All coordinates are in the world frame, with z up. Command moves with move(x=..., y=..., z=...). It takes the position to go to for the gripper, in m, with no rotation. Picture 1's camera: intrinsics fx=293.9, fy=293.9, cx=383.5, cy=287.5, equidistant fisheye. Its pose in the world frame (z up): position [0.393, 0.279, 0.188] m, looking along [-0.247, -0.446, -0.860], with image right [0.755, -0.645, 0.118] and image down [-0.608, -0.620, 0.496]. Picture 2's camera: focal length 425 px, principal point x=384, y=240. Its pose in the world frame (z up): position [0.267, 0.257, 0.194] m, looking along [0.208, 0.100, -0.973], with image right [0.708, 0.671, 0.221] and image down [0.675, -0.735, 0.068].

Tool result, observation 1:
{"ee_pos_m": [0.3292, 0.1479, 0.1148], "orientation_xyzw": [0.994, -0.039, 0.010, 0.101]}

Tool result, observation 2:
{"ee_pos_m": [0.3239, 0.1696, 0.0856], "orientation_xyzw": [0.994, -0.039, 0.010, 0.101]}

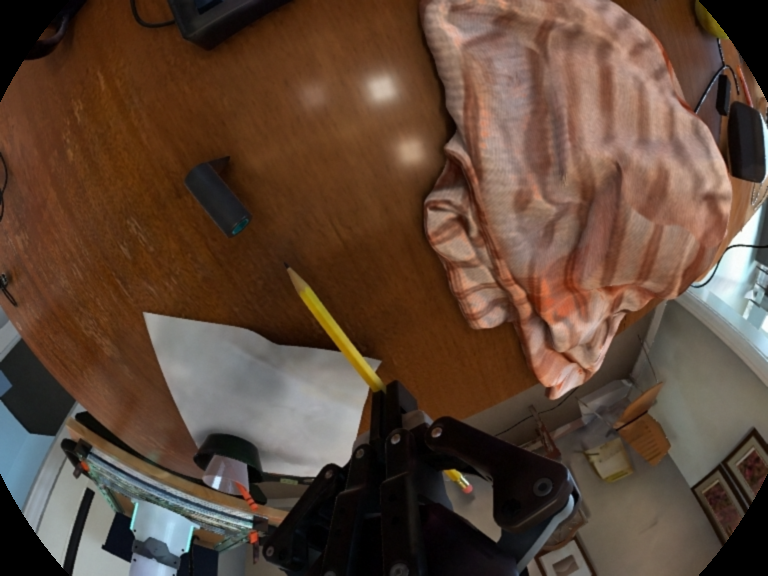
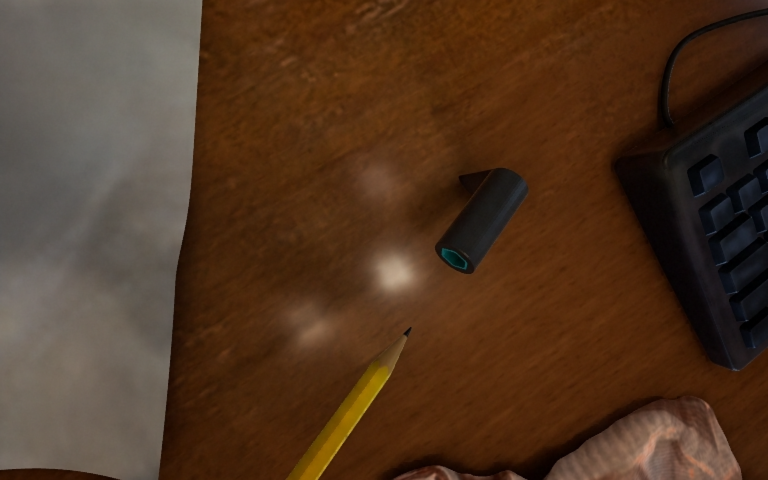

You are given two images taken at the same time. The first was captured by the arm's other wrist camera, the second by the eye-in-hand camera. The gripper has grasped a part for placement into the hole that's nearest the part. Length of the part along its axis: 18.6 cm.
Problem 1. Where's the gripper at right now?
[0.3239, 0.1696, 0.0856]
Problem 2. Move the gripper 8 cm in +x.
move(x=0.4039, y=0.1696, z=0.0856)
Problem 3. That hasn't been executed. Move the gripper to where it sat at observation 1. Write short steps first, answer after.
Now at [0.3239, 0.1696, 0.0856]
Move by [0.0053, -0.0217, 0.0292]
x: 0.3239 + 0.0053 = 0.3292
y: 0.1696 - 0.0217 = 0.1479
z: 0.0856 + 0.0292 = 0.1148
So: move(x=0.3292, y=0.1479, z=0.1148)
